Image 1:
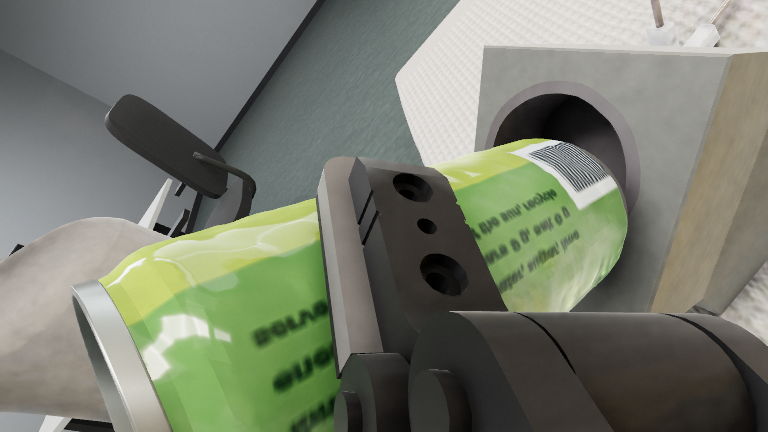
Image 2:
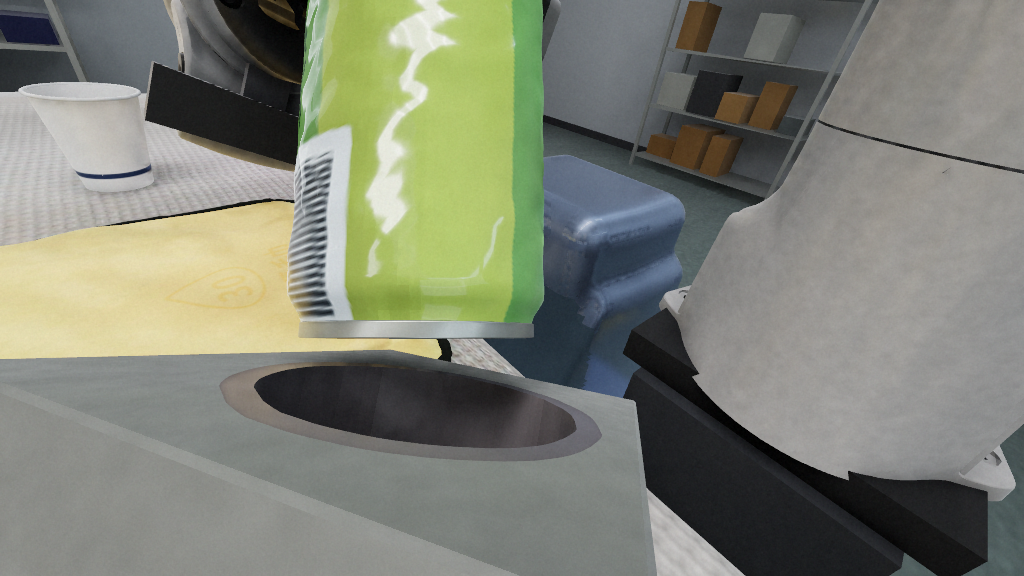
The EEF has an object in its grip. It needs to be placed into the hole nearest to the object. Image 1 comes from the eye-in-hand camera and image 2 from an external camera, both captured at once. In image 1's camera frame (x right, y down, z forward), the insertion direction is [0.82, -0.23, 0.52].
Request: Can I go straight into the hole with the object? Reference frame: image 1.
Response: No. Tilt the object's back end 4° toward the top of the picture and 9° away from the viewer, pivoting on its leading end. Shift the object 15.0 mm toward the top of the picture and 2.0 mm away from the viewer. Then guide it straight in.
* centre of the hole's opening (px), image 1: (548, 170)
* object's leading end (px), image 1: (550, 211)
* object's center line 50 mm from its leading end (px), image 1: (472, 255)
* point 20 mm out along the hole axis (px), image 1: (515, 180)
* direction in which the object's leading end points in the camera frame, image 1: [0.72, -0.26, 0.65]
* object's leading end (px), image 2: (423, 337)
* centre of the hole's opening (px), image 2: (428, 395)
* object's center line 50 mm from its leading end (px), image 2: (429, 136)
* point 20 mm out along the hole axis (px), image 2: (447, 295)
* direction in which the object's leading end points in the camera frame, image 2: [0.00, 0.99, -0.12]
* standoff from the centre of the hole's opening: 9.9 mm
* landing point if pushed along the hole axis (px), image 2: (415, 379)
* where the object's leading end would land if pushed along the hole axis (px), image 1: (566, 205)
